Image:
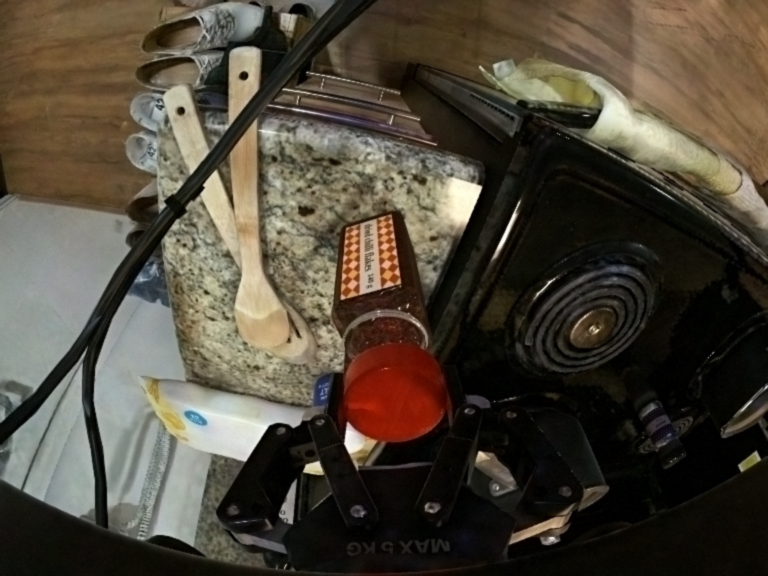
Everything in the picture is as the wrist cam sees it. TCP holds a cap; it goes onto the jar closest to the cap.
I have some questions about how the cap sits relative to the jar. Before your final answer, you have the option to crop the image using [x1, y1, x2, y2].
[310, 290, 510, 490]
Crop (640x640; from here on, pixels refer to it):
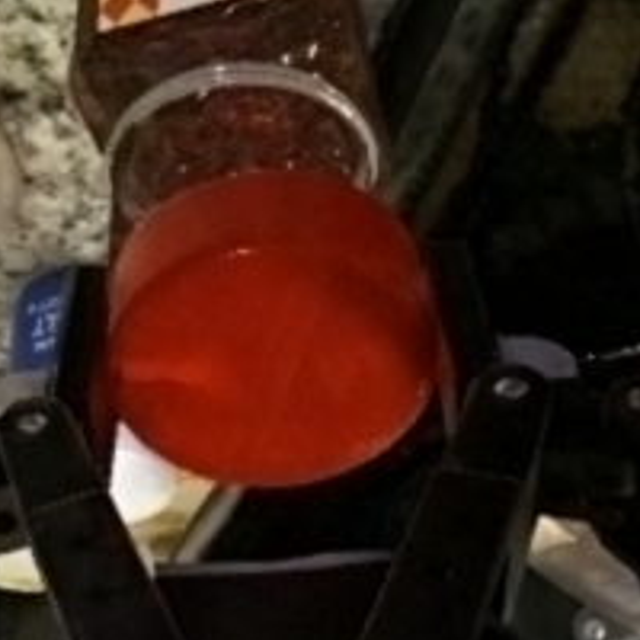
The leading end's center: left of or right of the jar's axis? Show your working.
Leading end at (267, 299), jar at (246, 258)
Gap along the axis ≈ 8.2 mm
Pushed straight on, it lands at (264, 264)
Its miss has a component of 18.4 px right
Scale that way ≈ 5.44 px/mm
Offset = 18.4 / 5.44 = 3.4 mm
=> Right
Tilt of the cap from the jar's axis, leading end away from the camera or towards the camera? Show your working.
If it were straight, the cap would be seen about 54° from end-on
It's seen about 37° from end-on
Its rear end leans 54 - 37 = 17° towards the camera, so its leading end points away from the camera
=> Away
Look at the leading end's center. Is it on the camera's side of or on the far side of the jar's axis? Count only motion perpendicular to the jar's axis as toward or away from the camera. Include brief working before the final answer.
Leading end at (267, 299), jar at (246, 258)
Gap along the axis ≈ 8.2 mm
Pushed straight on, it lands at (264, 264)
Its miss has a component of 7.1 px away from the camera
Scale that way ≈ 3.35 px/mm
Offset = 7.1 / 3.35 = 2.1 mm
=> Far side
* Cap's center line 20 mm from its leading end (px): (272, 371)
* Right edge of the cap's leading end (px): (423, 286)
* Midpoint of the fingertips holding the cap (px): (270, 285)
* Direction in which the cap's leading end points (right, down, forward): [-0.02, -0.37, 0.93]
